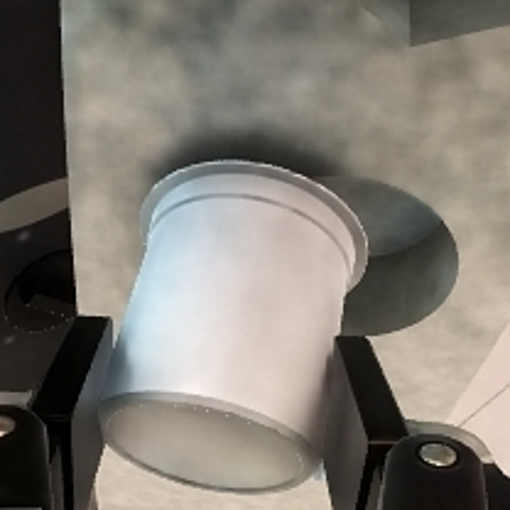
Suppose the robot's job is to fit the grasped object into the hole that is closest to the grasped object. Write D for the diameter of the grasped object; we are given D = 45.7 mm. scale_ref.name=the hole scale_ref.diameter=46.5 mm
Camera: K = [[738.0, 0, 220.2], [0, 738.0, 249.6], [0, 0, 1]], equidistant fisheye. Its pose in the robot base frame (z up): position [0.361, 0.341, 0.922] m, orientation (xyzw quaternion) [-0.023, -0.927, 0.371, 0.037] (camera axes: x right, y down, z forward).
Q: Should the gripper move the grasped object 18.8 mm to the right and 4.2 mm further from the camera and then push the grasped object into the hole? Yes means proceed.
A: No. Swing the grasped object's back end 6 deg nearer to the camera, pivoting on its leading end. Then make that move, and guide it straight in.
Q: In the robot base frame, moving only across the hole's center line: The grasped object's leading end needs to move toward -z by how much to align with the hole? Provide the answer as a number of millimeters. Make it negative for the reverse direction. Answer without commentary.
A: 4.1
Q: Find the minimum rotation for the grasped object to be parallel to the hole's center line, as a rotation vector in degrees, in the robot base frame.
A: [6, -2, 0]
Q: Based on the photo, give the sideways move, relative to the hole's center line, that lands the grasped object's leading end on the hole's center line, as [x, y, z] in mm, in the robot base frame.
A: [-18.2, 5.0, -4.1]
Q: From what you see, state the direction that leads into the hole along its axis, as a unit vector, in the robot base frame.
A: [-0.27, -0.96, 0.00]
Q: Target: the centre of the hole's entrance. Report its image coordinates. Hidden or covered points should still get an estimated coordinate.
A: [344, 265]
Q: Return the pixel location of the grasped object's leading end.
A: [253, 240]
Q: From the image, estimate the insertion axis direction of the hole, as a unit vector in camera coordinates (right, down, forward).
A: [0.20, -0.70, 0.69]
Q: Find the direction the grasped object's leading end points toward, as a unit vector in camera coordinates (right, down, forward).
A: [0.20, -0.77, 0.61]
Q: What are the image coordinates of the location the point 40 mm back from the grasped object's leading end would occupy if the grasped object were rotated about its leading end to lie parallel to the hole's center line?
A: [211, 410]
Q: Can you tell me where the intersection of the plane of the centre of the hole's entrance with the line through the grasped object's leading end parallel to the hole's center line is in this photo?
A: [254, 234]
